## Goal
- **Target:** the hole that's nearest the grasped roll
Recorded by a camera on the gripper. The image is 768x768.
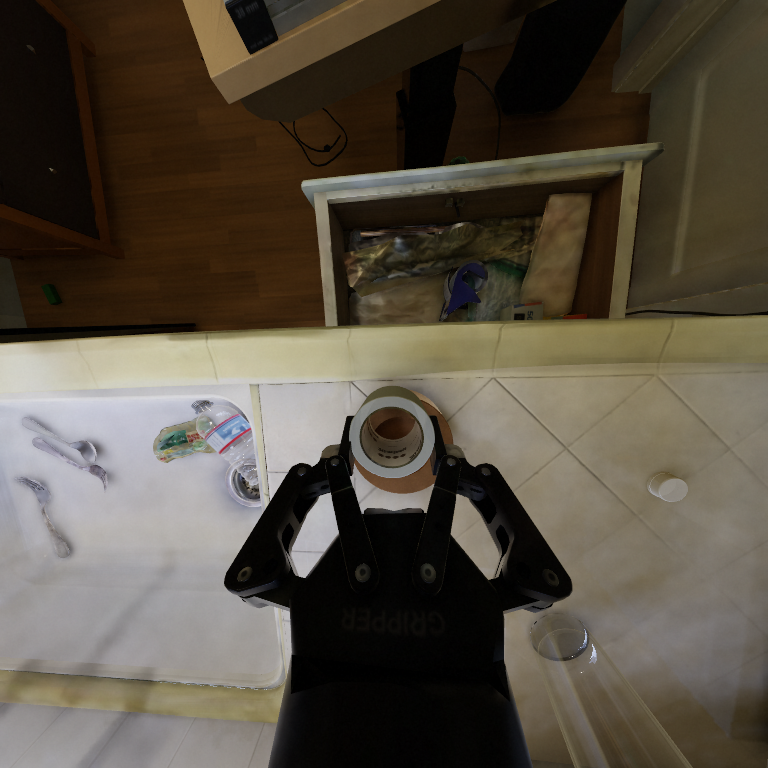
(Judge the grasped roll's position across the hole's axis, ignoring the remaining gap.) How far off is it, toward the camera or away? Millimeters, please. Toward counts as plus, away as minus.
+31.4 mm
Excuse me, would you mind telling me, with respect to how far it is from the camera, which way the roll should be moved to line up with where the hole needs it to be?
Farther from the camera
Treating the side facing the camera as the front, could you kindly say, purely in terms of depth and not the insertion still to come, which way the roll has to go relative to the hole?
Toward the back
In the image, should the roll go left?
No
